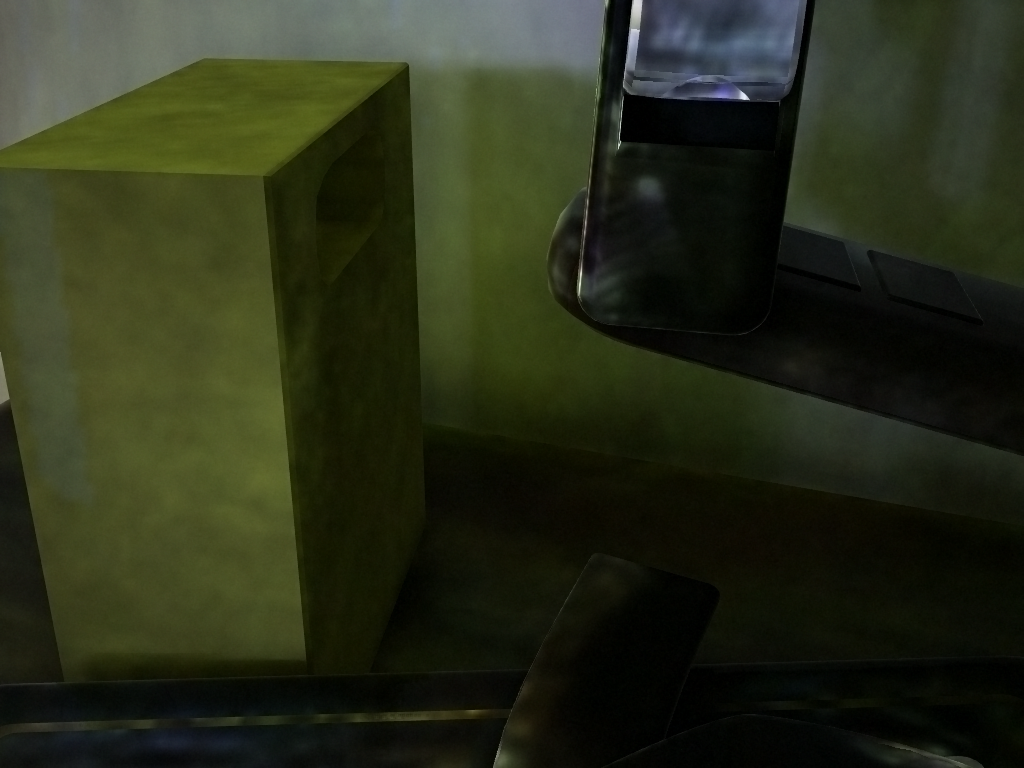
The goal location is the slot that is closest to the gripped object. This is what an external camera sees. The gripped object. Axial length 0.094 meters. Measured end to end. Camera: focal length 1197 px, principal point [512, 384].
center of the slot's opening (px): [353, 200]
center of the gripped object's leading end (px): [553, 234]
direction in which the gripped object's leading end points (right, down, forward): [-0.96, -0.27, 0.02]
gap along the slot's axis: 29.1 mm
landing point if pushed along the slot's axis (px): [336, 226]
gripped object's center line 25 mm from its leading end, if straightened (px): [748, 242]
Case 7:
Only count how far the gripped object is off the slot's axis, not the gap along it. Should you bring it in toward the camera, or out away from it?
Out away from it
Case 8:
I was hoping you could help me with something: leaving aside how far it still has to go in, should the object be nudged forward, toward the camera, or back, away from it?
back
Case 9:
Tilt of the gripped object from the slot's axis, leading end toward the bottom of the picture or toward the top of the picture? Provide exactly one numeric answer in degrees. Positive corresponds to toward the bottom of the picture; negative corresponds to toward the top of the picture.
-13.3
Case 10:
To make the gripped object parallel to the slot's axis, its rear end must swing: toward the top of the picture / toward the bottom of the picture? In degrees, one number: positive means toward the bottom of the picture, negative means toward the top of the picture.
-13.3
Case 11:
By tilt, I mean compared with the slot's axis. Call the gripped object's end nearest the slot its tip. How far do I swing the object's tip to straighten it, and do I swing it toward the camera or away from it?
3.7°, away from the camera
